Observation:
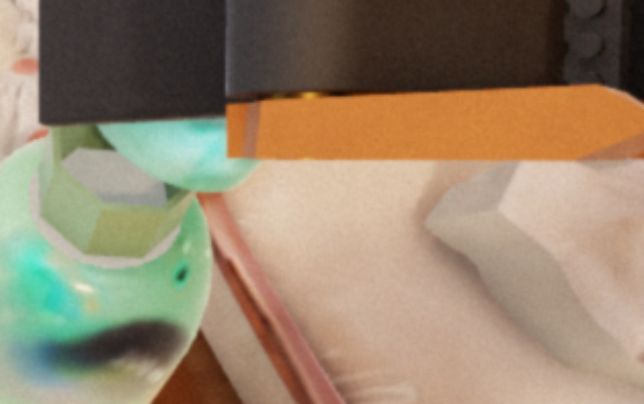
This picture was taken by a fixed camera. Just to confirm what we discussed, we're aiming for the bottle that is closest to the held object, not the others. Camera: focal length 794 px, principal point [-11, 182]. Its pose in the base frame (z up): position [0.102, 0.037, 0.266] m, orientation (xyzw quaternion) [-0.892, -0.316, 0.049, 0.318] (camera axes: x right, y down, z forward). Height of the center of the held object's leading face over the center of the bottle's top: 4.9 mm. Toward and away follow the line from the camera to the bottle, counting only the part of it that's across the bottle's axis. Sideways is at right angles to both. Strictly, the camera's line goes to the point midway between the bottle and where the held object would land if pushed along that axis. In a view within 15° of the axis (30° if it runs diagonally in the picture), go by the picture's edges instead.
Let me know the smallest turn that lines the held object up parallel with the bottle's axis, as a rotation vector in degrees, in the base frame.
[11, -9, 0]
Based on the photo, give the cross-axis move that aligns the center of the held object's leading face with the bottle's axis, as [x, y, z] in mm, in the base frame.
[-3.1, -7.3, 0.0]
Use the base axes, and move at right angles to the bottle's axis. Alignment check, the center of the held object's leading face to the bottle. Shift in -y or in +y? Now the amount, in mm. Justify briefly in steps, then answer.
Move right ≈ -4.7 mm, along [0.97, 0.23, 0.00]
Move away from the camera ≈ -6.4 mm, along [-0.23, 0.97, 0.00]
y: -4.7 × 0.23 + -6.4 × 0.97 = -7.3 mm
So: 7.3 mm -y
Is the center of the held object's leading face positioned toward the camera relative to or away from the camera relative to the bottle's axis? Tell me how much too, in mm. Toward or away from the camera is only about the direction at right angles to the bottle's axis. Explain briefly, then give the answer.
Leading end at [168, 117], bottle at [125, 150]
Gap along the axis ≈ 4.9 mm
Pushed straight on, it lands at [160, 135]
Its miss has a component of 26.5 px away from the camera
Scale that way ≈ 4.13 px/mm
Offset = 26.5 / 4.13 = 6.4 mm
So: 6.4 mm away
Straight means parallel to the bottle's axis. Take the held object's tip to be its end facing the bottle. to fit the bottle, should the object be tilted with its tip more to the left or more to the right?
right
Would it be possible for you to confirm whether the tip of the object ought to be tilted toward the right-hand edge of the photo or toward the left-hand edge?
It ought to be tilted toward the right-hand edge.
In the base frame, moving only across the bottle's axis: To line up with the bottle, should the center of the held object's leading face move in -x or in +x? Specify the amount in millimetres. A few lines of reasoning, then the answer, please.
Move right ≈ -4.7 mm, along [0.97, 0.23, 0.00]
Move away from the camera ≈ -6.4 mm, along [-0.23, 0.97, 0.00]
x: -4.7 × 0.97 + -6.4 × -0.23 = -3.1 mm
So: 3.1 mm -x
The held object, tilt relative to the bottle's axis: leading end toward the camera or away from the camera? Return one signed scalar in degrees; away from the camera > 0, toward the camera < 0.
-9
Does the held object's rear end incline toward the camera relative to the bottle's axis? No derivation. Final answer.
No
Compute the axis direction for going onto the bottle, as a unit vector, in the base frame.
[0.00, 0.00, -1.00]
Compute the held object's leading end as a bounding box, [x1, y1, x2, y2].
[81, 49, 252, 194]
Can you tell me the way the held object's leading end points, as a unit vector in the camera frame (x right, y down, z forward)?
[-0.35, 0.61, 0.71]
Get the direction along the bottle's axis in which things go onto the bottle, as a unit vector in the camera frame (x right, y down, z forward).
[-0.11, 0.60, 0.79]
